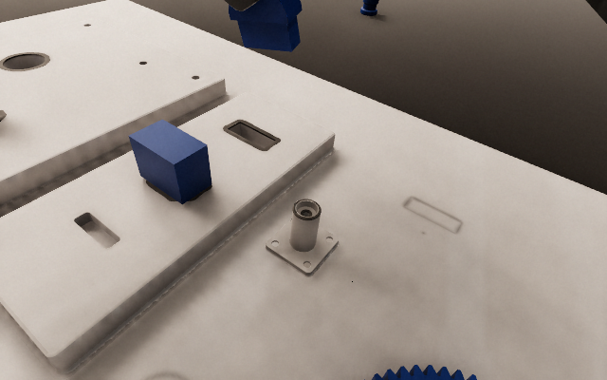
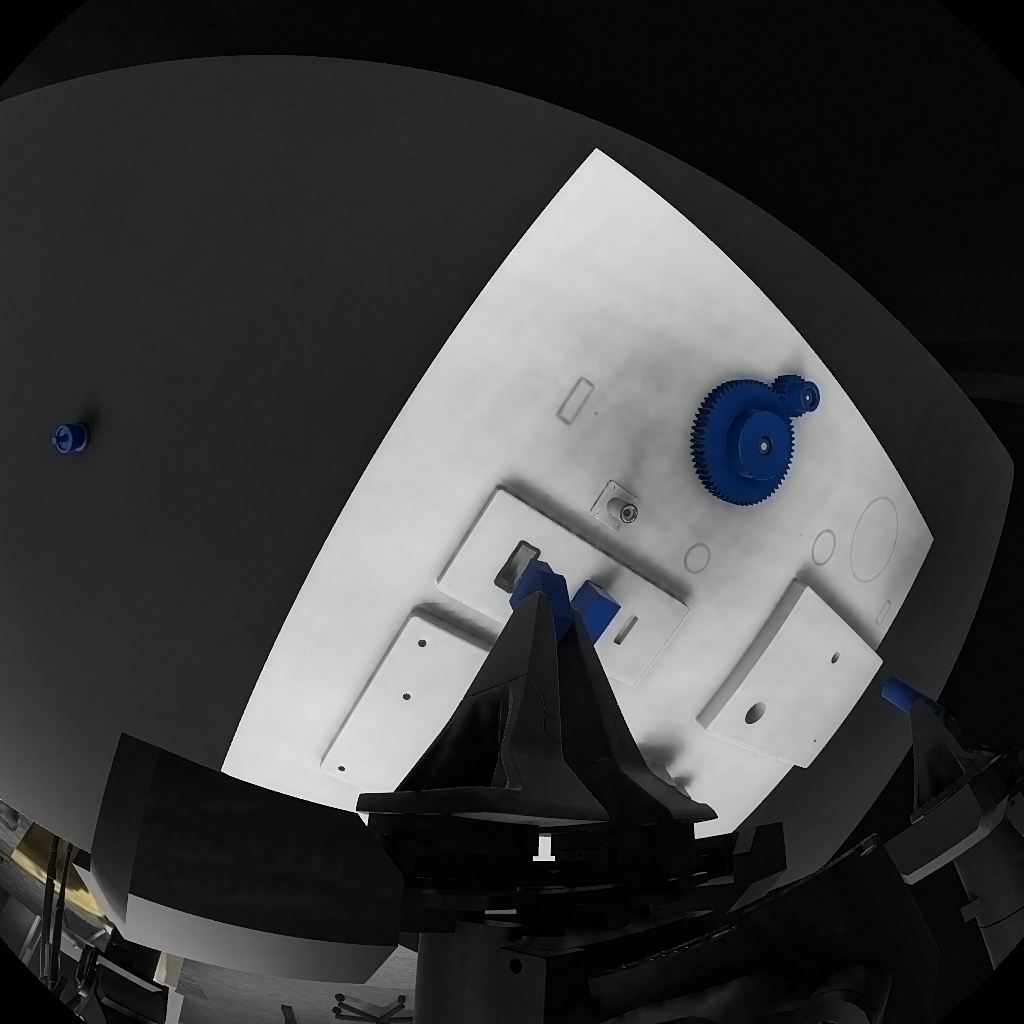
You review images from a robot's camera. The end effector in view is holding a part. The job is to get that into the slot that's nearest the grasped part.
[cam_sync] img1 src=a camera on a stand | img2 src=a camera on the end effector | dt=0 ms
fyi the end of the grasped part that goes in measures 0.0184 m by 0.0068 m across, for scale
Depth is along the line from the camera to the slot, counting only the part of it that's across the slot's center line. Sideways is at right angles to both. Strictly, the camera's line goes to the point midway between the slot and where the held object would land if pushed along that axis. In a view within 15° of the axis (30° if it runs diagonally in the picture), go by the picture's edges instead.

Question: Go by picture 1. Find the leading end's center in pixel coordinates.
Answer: [271, 44]
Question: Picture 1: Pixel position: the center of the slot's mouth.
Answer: [251, 134]
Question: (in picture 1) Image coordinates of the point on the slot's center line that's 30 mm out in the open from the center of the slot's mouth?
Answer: [250, 61]
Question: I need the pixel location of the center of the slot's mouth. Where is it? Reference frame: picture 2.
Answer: [517, 567]
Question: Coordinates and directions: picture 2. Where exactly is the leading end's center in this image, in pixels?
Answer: [528, 582]
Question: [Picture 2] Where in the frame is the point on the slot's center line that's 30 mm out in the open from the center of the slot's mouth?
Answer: [533, 594]
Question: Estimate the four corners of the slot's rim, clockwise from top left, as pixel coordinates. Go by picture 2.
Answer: [522, 544], [537, 552], [512, 589], [497, 582]
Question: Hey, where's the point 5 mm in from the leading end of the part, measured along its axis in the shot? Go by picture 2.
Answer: [532, 590]
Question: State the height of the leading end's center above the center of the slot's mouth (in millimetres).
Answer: 35.1 mm
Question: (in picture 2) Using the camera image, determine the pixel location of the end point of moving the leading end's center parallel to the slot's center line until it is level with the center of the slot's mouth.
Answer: [509, 552]
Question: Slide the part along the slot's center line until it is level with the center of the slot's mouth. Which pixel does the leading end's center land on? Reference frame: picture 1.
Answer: [270, 131]
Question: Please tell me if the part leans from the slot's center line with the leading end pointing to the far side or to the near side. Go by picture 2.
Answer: Near side
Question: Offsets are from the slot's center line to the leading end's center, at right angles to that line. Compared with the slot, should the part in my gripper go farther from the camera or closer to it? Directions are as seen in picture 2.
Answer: It should go farther from the camera.
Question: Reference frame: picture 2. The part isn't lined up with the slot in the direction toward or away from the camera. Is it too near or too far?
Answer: Too near
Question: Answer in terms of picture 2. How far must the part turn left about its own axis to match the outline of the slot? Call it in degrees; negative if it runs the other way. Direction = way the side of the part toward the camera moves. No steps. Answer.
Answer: -11
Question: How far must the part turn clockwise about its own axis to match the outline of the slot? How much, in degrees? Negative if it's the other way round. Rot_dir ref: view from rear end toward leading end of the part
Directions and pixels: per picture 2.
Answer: 11
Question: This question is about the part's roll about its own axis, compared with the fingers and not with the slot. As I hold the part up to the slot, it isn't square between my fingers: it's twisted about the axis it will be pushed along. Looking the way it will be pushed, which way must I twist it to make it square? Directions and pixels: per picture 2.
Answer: Clockwise
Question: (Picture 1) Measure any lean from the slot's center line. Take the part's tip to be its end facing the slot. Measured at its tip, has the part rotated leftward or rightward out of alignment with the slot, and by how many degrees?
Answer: Rightward, 13°
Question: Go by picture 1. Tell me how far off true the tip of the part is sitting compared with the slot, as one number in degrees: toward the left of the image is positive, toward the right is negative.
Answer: -13°
